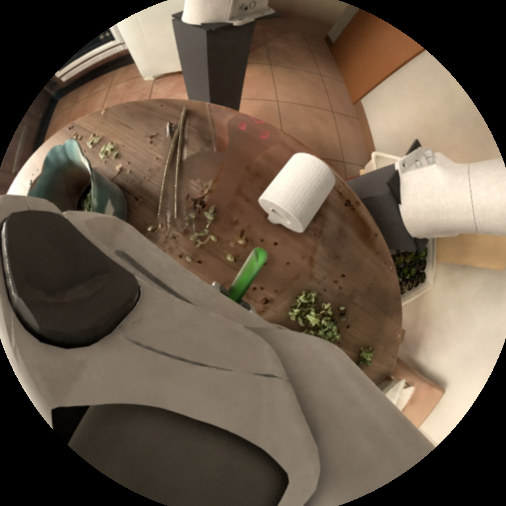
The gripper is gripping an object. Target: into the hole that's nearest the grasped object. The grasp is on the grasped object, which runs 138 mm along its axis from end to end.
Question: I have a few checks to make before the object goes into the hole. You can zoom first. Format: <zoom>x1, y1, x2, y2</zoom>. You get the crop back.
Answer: <zoom>180, 200, 310, 330</zoom>
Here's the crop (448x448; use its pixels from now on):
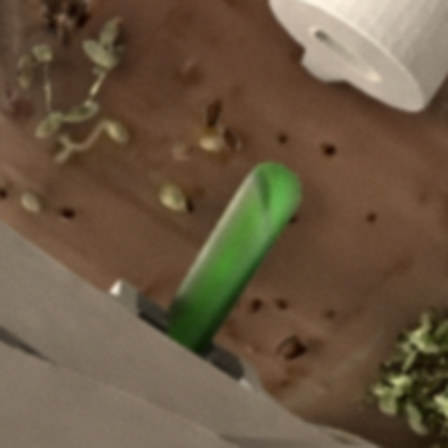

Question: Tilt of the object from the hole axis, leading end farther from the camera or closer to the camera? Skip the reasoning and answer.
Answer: Farther

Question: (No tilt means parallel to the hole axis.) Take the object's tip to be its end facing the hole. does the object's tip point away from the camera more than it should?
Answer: yes

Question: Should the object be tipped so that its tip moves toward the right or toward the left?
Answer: Its tip should move toward the right.

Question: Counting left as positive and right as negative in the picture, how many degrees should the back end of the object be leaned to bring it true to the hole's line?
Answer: 3.0°

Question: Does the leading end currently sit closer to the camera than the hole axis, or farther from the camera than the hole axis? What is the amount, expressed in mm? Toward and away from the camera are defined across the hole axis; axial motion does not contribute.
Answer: Unclear from this view: probably between 7.0 mm closer and 4.0 mm farther. I'd look again from closer, or from another side.
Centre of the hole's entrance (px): (345, 54)
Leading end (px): (286, 169)
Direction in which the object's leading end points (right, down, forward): [0.54, -0.83, 0.15]
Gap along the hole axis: 33.9 mm
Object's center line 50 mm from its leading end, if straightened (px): (176, 320)
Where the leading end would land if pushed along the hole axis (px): (360, 67)
